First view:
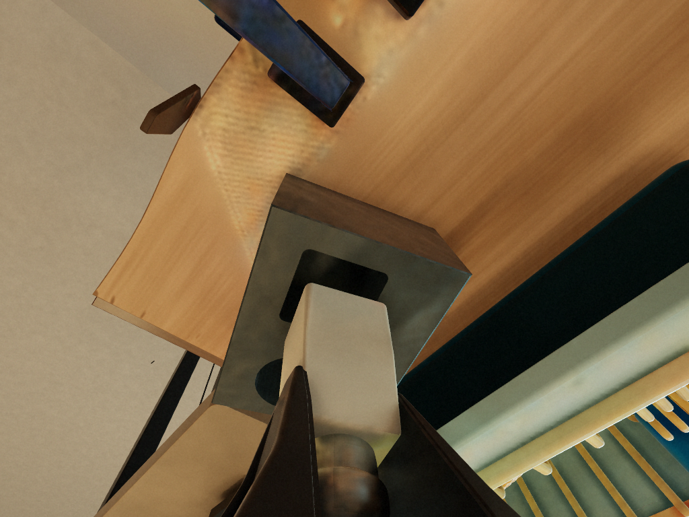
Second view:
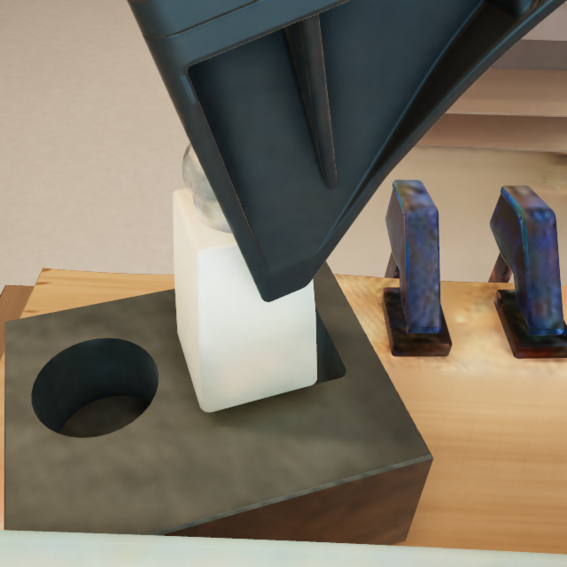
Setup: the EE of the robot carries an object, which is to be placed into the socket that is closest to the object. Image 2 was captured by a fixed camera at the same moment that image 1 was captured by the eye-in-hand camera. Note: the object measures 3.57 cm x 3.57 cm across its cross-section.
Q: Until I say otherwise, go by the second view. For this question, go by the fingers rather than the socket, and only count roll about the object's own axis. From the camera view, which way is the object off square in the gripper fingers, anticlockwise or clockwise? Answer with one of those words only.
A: anticlockwise

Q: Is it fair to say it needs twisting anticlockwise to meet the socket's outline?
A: No

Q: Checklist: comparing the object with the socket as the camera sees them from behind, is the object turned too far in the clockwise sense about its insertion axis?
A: No

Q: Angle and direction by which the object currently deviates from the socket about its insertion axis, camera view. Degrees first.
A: 1.6° counterclockwise

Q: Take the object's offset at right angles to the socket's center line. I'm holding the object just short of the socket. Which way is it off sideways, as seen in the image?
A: Left.

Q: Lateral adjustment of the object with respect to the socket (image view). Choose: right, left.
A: Right

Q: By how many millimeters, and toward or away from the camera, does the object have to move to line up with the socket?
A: 7 mm away from the camera.

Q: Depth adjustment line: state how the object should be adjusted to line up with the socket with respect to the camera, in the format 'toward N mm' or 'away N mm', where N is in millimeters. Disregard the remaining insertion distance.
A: away 7 mm

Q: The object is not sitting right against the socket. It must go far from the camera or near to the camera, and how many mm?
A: Far from the camera, by 7 mm.
